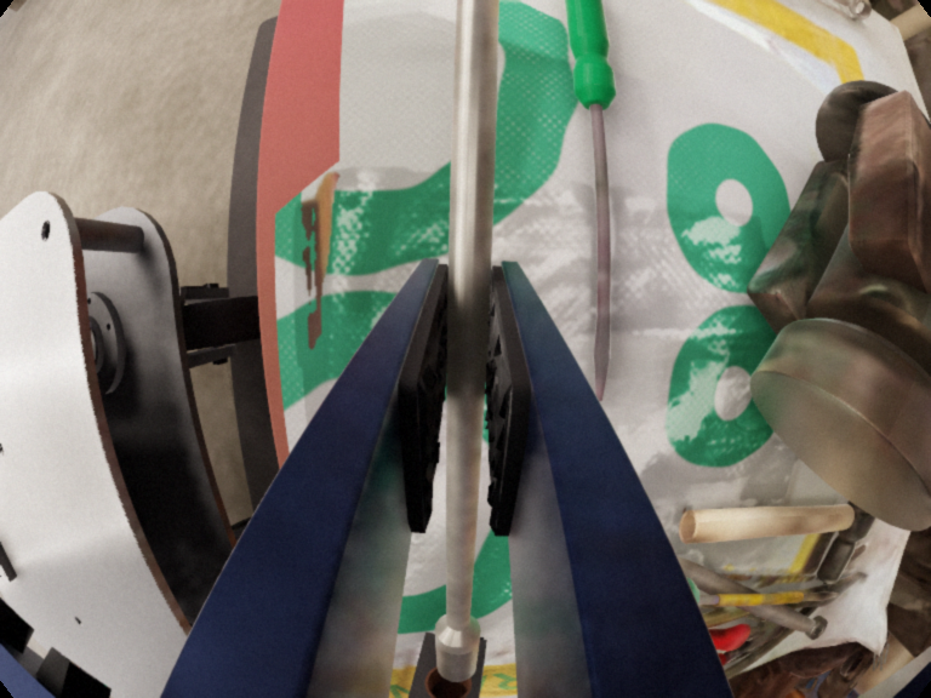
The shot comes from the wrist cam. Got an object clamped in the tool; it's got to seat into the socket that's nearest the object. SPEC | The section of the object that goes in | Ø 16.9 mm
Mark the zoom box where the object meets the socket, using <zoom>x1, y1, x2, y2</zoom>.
<zoom>390, 568, 520, 698</zoom>
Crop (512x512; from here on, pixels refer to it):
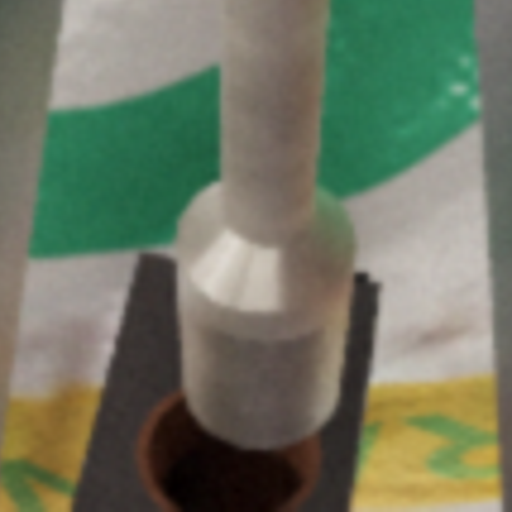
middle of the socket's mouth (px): (228, 453)
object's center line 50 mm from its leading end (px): (268, 173)
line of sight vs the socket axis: 21°
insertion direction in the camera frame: [-0.01, 0.94, 0.34]
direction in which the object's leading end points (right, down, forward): [-0.03, 0.93, 0.36]
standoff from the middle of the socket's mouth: 0.0298 m
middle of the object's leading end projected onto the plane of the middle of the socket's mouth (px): (263, 473)
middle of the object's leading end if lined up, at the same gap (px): (222, 363)
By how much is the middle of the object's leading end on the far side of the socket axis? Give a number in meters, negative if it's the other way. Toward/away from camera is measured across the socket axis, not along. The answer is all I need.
-0.0032
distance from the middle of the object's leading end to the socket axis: 0.0052 m
